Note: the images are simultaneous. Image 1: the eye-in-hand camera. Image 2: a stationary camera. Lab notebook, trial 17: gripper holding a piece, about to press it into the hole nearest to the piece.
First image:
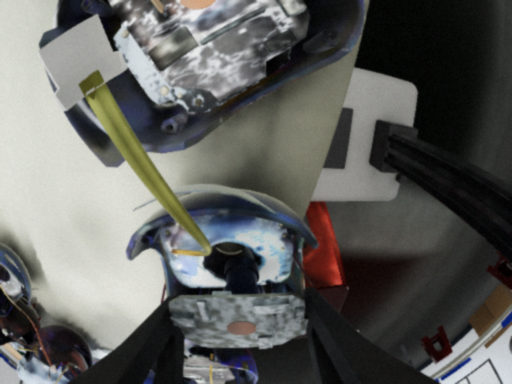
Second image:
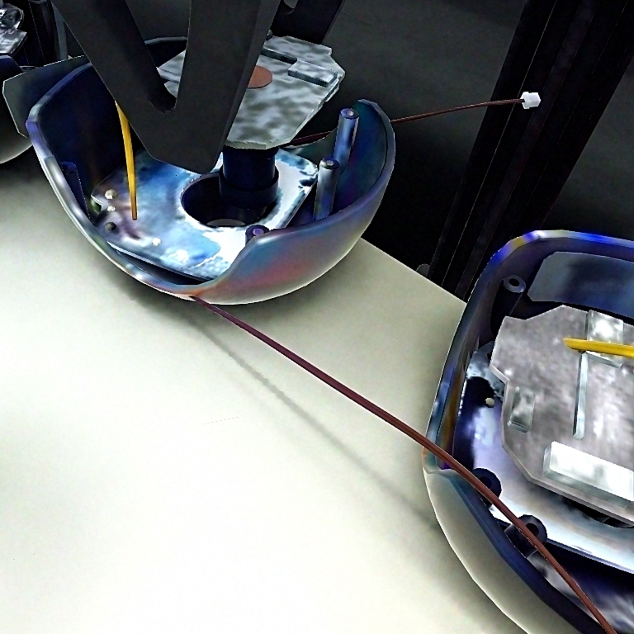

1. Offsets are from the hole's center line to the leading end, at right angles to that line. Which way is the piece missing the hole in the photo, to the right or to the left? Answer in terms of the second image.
It's missing it to the right.

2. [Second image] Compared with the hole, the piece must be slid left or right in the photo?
Left

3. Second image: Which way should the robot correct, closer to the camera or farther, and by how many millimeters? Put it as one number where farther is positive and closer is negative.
-3 mm

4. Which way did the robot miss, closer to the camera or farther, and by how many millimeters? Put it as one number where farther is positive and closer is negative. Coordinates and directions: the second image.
+3 mm

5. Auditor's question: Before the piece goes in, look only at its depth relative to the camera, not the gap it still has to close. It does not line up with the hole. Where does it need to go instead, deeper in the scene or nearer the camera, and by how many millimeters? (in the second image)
Nearer the camera, 3 mm
